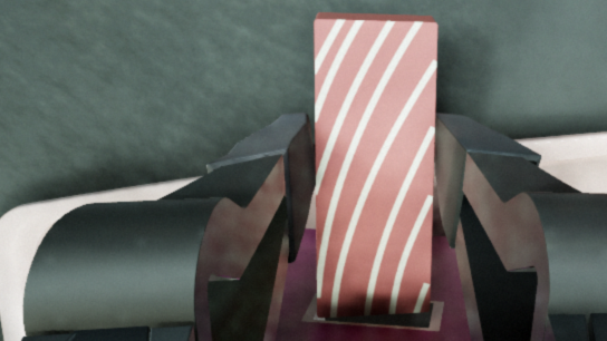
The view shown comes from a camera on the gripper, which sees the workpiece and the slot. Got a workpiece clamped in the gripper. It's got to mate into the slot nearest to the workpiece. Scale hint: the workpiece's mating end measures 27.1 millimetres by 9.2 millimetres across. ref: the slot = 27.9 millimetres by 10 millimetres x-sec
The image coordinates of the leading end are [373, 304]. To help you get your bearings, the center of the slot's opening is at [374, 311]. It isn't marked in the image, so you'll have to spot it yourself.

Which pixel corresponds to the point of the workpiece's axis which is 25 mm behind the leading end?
[374, 210]

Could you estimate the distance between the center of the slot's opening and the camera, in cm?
17.7 cm

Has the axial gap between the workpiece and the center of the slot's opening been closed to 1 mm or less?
yes

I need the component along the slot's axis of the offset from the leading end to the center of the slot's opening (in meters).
0.0001

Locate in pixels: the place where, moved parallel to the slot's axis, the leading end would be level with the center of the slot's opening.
[373, 305]

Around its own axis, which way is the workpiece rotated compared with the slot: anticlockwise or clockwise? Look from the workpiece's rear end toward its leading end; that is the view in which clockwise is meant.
anticlockwise

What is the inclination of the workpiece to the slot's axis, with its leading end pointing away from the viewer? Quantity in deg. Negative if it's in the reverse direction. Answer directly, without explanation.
0.8

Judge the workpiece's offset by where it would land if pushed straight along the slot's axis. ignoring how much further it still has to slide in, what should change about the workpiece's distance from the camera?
make it closer

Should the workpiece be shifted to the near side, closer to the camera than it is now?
Yes

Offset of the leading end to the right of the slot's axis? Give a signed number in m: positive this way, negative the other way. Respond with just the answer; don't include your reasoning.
-0.0002

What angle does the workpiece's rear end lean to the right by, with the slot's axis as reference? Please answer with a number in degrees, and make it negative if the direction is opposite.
1.2

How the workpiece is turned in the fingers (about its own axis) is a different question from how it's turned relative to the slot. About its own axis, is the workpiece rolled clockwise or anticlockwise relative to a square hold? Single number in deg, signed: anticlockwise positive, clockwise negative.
0.9

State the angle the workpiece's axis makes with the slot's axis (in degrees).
1.4
